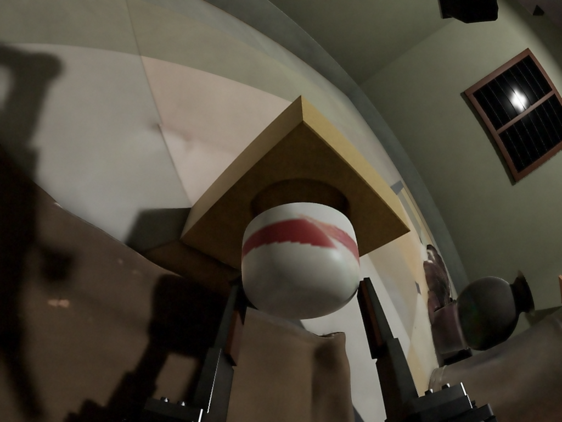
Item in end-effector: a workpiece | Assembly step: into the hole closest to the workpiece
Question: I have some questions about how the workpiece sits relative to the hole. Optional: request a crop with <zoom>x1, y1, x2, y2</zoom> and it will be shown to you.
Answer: <zoom>170, 160, 400, 390</zoom>
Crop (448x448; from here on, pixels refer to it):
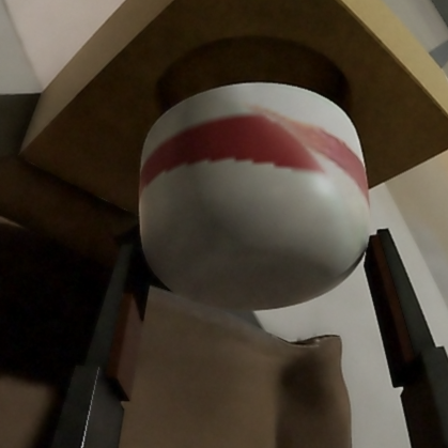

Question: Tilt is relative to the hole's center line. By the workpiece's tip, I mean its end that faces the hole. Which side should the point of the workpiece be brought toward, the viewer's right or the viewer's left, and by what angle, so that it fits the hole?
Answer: The viewer's right, 3°

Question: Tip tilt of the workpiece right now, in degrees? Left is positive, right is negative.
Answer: +3°

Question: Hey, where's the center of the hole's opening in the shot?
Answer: (252, 114)

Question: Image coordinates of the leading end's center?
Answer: (250, 158)

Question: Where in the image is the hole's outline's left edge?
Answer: (152, 115)

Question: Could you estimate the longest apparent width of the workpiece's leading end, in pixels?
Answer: 214 px

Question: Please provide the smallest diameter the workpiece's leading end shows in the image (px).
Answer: 129 px

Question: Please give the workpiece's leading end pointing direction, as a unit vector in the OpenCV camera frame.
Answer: [-0.01, -0.72, 0.69]

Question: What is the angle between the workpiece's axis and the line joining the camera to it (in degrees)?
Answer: 54°

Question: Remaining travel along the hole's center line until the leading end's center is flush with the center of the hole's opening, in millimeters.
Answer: 20.7 mm

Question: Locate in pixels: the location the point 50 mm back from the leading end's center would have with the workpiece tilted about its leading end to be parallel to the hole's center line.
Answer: (250, 290)

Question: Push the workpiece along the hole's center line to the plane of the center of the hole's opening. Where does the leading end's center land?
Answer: (250, 115)
